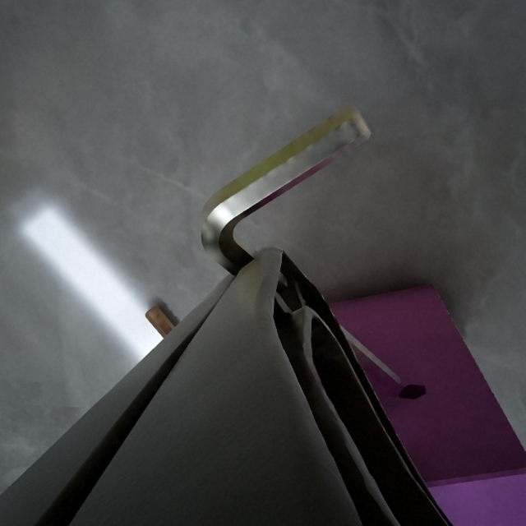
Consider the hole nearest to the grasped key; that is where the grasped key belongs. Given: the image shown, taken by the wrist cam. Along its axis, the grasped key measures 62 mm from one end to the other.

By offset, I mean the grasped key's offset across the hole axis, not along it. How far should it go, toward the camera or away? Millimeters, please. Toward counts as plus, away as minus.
-4.3 mm
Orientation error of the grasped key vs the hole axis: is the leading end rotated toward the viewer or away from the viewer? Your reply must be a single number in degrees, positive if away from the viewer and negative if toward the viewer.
+37
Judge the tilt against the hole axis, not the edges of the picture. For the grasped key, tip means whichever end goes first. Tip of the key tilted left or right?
Right
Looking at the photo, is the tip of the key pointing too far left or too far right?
It's pointing too far right.
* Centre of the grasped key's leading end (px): (393, 388)
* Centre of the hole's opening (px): (412, 391)
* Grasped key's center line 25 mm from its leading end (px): (334, 336)
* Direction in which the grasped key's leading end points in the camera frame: [0.53, 0.48, 0.70]
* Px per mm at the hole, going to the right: 5.2
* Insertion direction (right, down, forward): [0.23, 0.93, 0.27]
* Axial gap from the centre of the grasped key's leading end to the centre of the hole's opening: 3.8 mm
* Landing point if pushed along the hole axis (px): (397, 405)
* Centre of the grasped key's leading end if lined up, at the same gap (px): (409, 374)
